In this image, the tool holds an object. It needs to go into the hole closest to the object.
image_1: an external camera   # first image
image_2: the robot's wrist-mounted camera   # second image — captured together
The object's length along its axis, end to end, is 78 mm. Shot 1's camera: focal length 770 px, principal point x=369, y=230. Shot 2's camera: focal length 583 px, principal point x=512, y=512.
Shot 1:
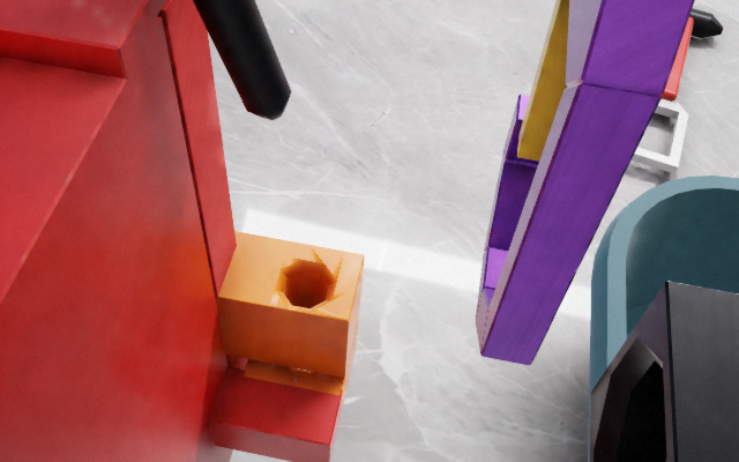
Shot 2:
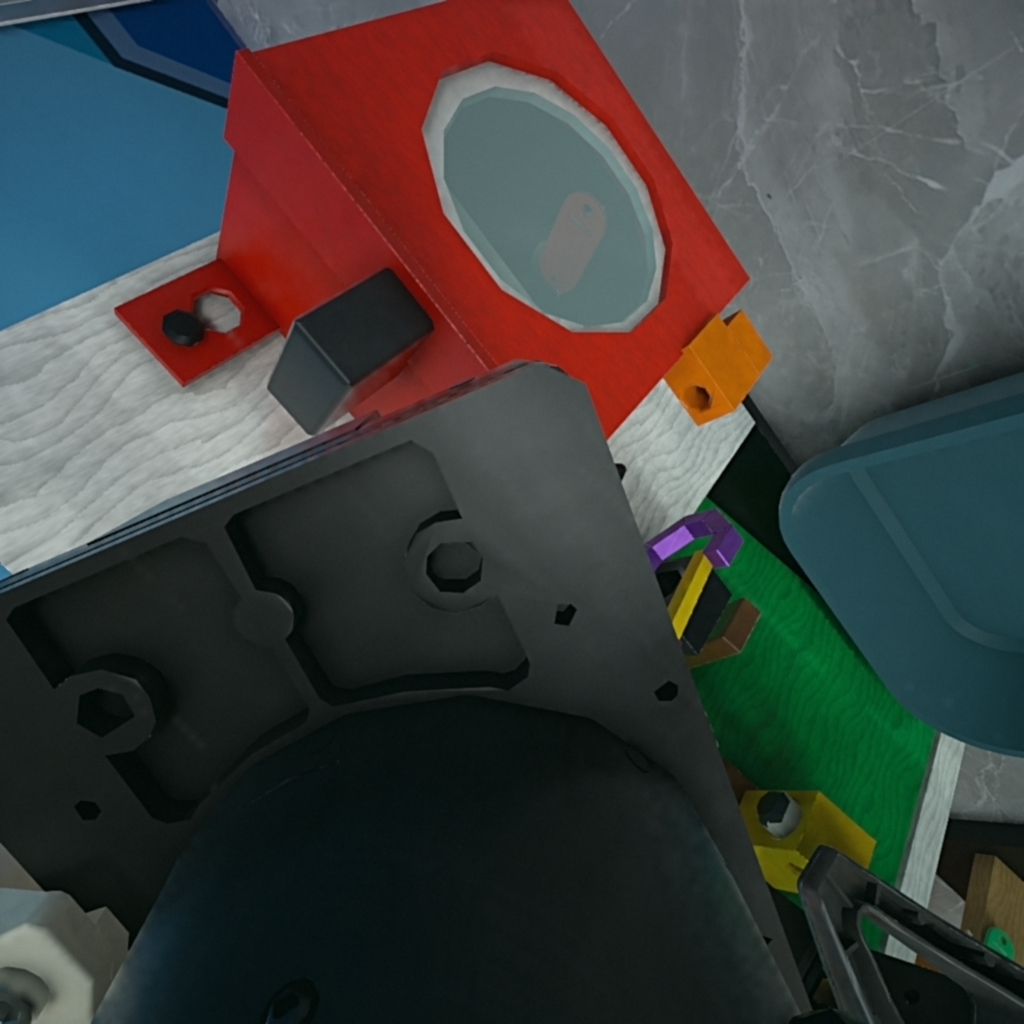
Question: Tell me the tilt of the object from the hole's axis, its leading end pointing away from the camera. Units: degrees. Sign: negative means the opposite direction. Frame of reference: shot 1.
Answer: 5
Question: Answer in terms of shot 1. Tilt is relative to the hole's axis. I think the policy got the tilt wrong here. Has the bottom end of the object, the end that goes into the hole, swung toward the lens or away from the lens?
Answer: away
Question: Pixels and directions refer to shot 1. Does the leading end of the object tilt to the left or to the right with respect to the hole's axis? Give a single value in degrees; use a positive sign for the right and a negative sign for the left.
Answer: 14
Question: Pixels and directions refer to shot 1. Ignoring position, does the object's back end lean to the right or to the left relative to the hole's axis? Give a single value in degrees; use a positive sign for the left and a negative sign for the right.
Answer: 14
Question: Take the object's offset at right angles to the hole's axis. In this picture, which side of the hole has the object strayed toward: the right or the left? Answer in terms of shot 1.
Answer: It has strayed toward the left.
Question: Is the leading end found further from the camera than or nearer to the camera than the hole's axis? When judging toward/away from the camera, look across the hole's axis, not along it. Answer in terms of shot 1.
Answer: further
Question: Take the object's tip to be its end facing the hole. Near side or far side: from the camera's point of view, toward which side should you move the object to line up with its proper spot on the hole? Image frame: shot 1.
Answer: Near side
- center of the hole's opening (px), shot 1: x=306, y=285
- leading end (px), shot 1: x=274, y=112
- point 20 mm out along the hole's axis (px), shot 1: x=304, y=224
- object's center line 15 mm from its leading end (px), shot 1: x=242, y=41
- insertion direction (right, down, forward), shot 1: [-0.06, 0.59, 0.80]
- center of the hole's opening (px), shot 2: x=696, y=398
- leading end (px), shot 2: x=623, y=467
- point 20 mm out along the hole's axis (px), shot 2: x=670, y=430
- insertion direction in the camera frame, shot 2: [0.59, -0.63, 0.51]
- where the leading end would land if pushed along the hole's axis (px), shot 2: x=688, y=389
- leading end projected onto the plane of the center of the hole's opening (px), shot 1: x=284, y=281
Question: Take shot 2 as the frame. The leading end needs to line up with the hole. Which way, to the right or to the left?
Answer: right
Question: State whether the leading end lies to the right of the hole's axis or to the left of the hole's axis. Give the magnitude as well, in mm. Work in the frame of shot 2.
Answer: left, 4.1 mm
